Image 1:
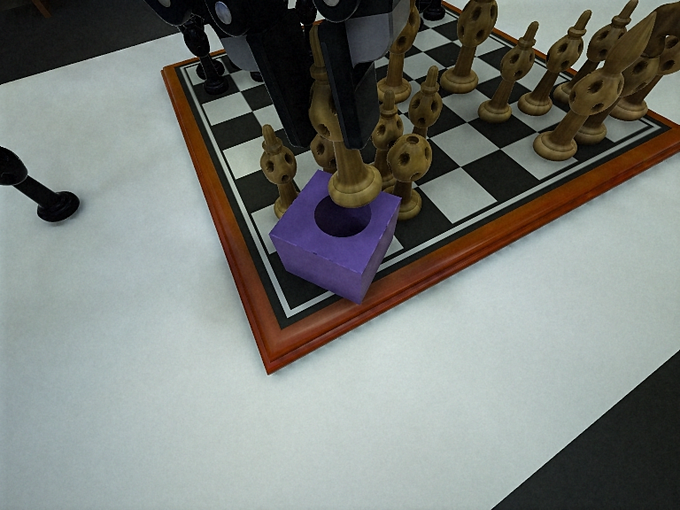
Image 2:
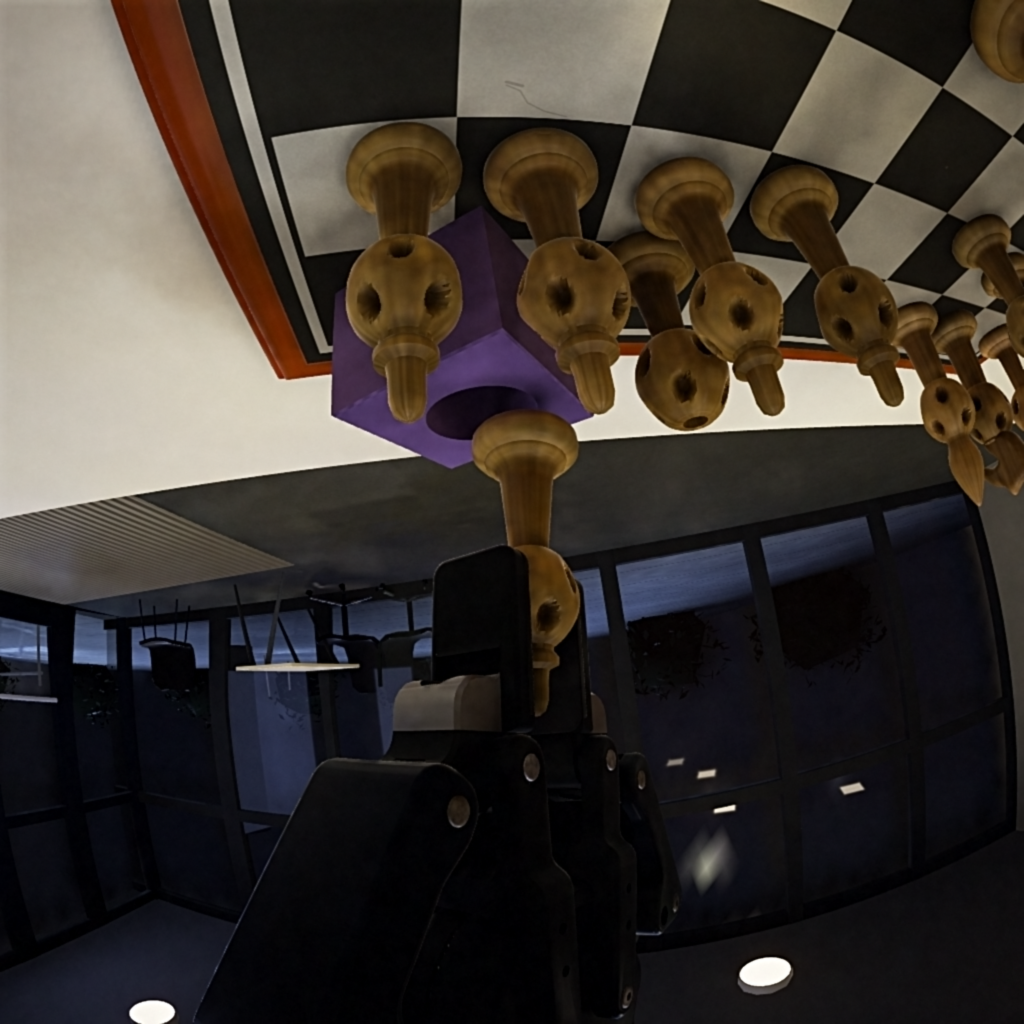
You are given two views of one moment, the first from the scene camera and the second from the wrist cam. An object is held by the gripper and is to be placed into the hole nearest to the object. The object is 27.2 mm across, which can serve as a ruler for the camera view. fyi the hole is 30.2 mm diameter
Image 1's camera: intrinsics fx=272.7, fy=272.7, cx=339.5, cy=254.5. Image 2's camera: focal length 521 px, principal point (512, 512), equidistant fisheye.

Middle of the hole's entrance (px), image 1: (342, 213)
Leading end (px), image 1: (355, 189)
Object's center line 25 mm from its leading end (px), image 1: (345, 147)
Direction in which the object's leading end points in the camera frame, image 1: [0.22, 0.54, 0.81]
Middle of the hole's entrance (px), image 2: (481, 415)
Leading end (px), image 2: (524, 438)
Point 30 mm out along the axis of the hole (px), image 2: (496, 521)
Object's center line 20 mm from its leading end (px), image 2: (527, 508)
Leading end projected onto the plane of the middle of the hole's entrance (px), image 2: (519, 406)
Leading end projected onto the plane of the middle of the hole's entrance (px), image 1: (355, 201)
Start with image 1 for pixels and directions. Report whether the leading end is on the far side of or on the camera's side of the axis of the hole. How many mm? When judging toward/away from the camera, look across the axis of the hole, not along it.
Far side, 8 mm
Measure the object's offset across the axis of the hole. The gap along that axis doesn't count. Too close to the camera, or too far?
Too far.
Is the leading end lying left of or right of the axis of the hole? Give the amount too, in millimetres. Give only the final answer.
Right, 7 mm
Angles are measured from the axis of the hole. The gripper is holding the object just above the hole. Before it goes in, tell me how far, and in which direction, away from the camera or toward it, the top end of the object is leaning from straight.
4 degrees, away from the camera
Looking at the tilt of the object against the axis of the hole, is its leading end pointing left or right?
Right
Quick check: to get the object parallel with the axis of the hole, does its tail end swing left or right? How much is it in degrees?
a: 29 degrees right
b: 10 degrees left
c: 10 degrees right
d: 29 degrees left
c
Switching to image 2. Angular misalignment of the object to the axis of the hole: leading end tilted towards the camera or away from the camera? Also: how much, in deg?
Away, 9 degrees
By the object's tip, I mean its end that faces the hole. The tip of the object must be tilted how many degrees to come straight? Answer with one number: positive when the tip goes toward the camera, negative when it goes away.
+9°
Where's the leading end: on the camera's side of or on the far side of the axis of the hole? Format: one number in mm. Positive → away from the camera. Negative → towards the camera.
-2
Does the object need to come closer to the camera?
No.
